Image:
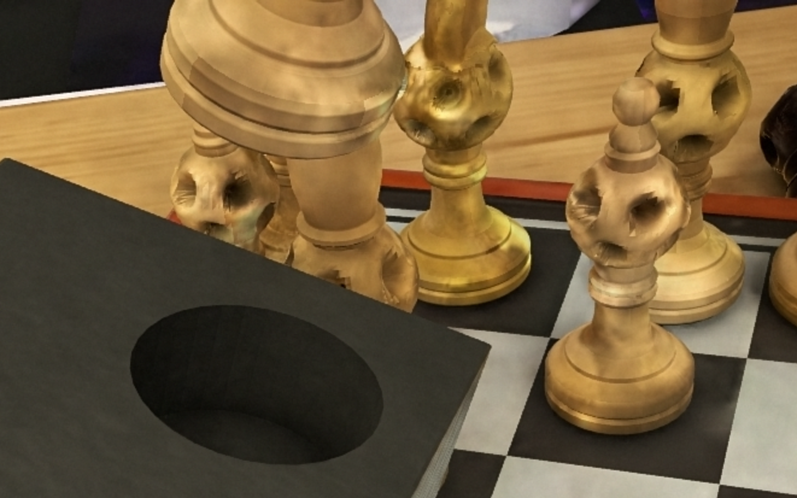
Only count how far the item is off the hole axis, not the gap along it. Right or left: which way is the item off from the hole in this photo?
It's off to the left.

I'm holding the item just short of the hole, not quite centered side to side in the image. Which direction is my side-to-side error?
Leftward.

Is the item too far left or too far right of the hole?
left

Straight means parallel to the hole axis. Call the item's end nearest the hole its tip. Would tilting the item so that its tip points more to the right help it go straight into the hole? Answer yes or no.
yes

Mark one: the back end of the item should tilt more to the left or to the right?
left

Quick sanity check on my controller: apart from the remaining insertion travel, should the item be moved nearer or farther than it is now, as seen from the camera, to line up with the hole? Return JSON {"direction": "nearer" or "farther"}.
{"direction": "nearer"}

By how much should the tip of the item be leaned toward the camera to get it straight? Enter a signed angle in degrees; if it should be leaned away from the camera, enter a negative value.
8.4°
